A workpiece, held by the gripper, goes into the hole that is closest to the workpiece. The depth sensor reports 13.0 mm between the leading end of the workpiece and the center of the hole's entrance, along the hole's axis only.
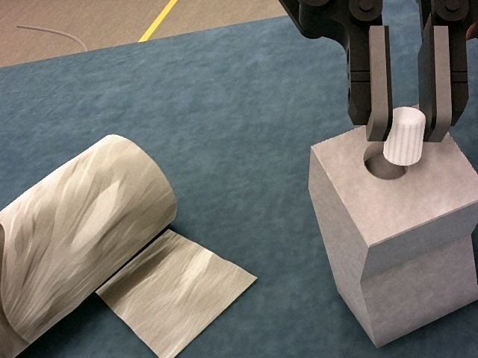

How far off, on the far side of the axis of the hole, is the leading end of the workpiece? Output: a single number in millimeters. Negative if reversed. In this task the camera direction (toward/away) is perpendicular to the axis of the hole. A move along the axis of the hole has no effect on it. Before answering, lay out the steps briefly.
Leading end at (401, 157), hole at (386, 159)
Gap along the axis ≈ 13.0 mm
Pushed straight in, it lands at (396, 174)
Its miss has a component of 12.3 px towards the camera
Scale that way ≈ 2.17 px/mm
Offset = 12.3 / 2.17 = 5.7 mm
Answer: -5.7
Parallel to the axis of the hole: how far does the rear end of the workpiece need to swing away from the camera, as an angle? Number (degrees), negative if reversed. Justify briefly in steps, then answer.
If it were straight, the workpiece would be seen about 33° from end-on
It's seen about 59° from end-on
Its rear end leans 59 - 33 = 26° away from the camera, so its leading end points towards the camera
Answer: -26
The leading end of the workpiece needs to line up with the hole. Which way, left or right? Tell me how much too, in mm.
left, 5.1 mm
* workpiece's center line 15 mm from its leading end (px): (405, 122)
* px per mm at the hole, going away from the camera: 2.1
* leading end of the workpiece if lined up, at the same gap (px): (391, 141)
